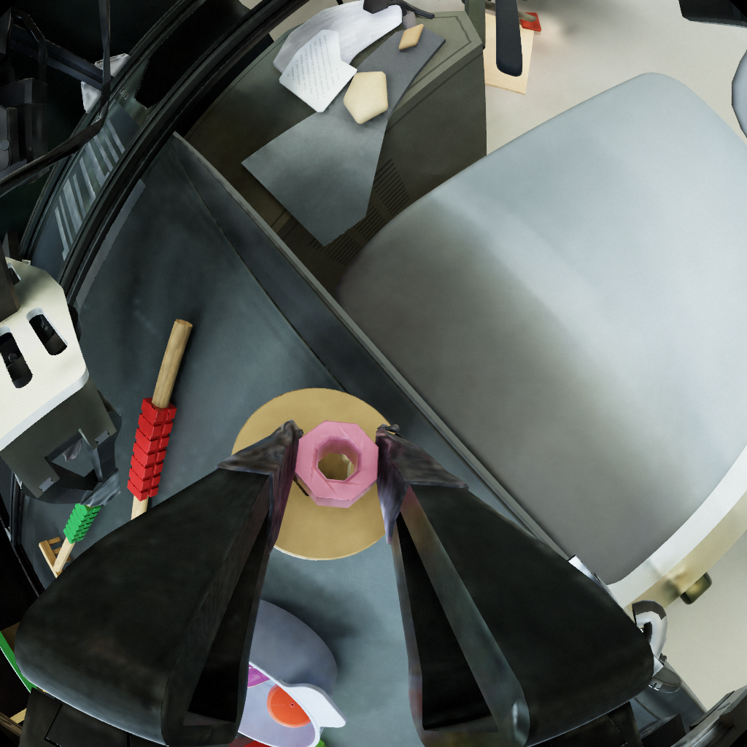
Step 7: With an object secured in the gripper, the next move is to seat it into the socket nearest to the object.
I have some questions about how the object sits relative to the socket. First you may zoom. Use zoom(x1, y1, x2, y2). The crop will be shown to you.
zoom(270, 430, 430, 590)
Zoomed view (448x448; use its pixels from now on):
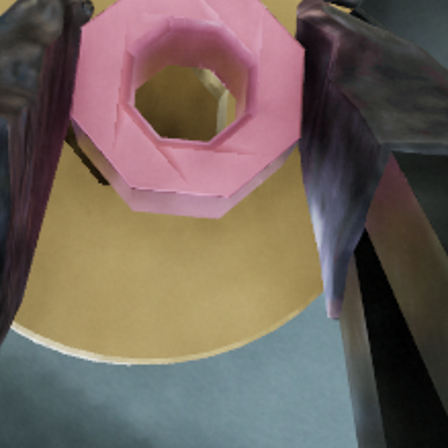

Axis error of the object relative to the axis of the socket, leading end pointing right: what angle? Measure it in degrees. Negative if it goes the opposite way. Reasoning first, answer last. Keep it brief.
Leading end at x=183, y=117
10 mm back along its center line: x=188, y=91
If it were straight, that would be at x=198, y=90
The difference has a component of 10.2 px left
At about 11.06 px/mm, that's 10.2 / 11.06 = 0.9 mm
Its back end leans asin(0.9 / 10) = 5° that way, so its leading end points right
Final answer: 5

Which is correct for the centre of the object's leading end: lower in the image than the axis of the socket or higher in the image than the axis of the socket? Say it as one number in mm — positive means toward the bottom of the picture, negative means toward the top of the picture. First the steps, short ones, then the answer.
Leading end at x=183, y=117, socket at x=143, y=107
Gap along the axis ≈ 24.5 mm
Pushed straight in, it lands at x=157, y=166
Its miss has a component of 57.3 px toward the bottom of the picture
Scale that way ≈ 7.77 px/mm
Offset = 57.3 / 7.77 = 7.4 mm
Final answer: 7.4

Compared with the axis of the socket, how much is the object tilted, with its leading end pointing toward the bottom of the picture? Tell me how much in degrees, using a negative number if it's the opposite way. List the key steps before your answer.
Leading end at x=183, y=117
10 mm back along its center line: x=188, y=91
If it were straight, that would be at x=198, y=90
The difference has a component of 1.9 px toward the bottom of the picture
At about 10.54 px/mm, that's 1.9 / 10.54 = 0.2 mm
Its back end leans asin(0.2 / 10) = 1° that way, so its leading end points toward the top of the picture
Final answer: -1

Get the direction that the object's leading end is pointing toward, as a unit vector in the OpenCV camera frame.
[-0.14, 0.49, 0.86]

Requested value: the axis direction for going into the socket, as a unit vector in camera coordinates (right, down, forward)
[-0.23, 0.50, 0.84]
